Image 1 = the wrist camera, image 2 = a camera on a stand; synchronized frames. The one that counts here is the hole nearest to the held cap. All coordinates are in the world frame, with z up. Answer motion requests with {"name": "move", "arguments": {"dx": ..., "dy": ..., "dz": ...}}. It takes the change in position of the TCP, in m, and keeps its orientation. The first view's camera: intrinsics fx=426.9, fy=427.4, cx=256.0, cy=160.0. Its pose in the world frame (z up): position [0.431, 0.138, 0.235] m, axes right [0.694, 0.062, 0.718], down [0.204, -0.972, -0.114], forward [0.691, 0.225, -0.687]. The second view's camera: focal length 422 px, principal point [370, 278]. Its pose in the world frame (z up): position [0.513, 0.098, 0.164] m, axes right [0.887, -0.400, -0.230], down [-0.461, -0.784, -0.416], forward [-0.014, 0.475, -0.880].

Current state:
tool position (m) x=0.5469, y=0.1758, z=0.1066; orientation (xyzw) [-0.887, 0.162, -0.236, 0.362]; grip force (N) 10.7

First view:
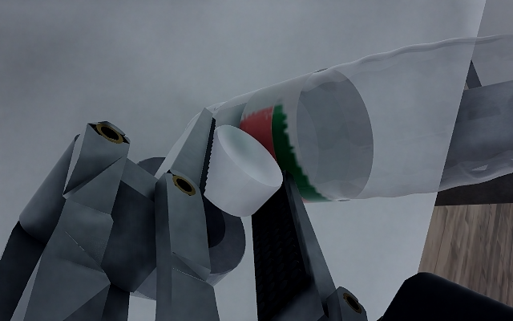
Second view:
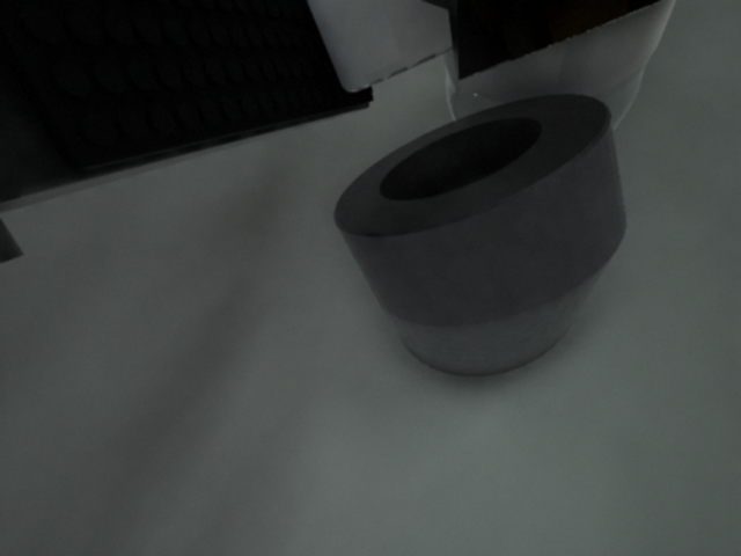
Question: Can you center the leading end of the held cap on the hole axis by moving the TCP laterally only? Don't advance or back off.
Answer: {"name": "move", "arguments": {"dx": 0.0002, "dy": 0.0024, "dz": -0.0016}}

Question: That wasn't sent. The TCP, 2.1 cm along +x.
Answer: {"name": "move", "arguments": {"dx": 0.0210, "dy": 0.0000, "dz": 0.0000}}

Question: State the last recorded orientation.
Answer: [-0.887, 0.162, -0.236, 0.362]
